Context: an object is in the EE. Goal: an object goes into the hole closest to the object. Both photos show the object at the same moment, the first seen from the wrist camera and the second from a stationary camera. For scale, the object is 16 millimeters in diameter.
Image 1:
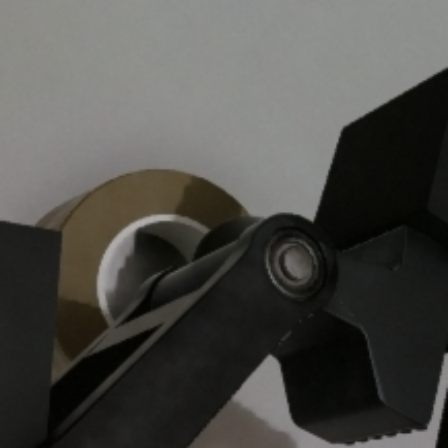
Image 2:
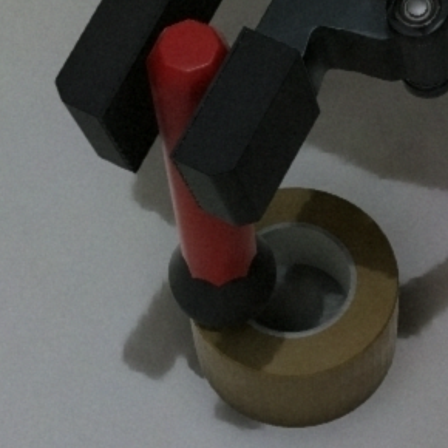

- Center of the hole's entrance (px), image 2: [291, 279]
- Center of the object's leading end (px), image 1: [244, 275]
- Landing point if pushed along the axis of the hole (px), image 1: [239, 276]
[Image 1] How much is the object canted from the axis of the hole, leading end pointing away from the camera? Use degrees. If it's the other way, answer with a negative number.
0
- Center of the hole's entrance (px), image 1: [170, 286]
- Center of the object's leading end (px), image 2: [223, 279]
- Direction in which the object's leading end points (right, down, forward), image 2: [0.07, 0.41, 0.91]
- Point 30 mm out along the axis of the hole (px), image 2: [284, 177]
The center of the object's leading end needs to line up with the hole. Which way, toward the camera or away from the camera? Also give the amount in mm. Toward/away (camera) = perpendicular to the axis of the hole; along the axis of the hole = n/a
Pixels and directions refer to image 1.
Toward, 10 mm
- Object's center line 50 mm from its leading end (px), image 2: [195, 92]
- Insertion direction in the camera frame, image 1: [-0.60, 0.12, 0.79]
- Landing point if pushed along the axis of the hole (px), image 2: [224, 284]
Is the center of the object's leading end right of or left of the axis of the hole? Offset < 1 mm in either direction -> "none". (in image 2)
Left
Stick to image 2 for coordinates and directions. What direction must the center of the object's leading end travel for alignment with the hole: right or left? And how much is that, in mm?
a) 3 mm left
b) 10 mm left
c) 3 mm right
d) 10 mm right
d
